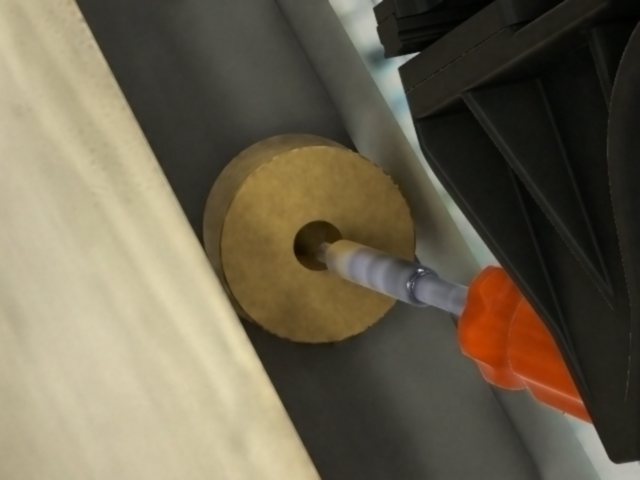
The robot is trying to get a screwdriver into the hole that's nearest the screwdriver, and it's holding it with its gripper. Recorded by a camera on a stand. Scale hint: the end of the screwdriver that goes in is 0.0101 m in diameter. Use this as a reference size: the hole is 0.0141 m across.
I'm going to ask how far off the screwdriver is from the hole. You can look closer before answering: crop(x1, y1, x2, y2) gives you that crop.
crop(250, 190, 370, 310)
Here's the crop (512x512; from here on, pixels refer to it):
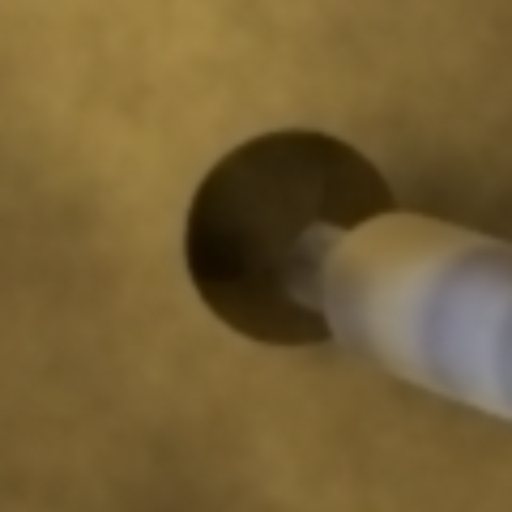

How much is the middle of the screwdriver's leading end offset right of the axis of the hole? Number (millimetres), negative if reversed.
0

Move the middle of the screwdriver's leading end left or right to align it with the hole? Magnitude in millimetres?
0 mm

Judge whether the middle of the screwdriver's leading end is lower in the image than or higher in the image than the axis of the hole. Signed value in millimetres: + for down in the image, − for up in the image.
0

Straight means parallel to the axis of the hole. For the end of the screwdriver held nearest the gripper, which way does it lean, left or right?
right

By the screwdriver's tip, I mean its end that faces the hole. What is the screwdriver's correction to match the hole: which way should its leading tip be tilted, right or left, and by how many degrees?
Right, 15 degrees

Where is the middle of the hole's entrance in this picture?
(292, 238)

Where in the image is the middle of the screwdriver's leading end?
(303, 257)

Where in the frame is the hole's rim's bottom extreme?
(292, 346)

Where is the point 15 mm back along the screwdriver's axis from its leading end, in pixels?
(404, 293)

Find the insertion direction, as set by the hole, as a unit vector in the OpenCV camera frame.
[-0.17, -0.14, 0.97]

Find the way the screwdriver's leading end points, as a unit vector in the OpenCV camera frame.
[-0.42, -0.15, 0.90]

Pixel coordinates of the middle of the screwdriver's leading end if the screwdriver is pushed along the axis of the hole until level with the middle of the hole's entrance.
(287, 243)
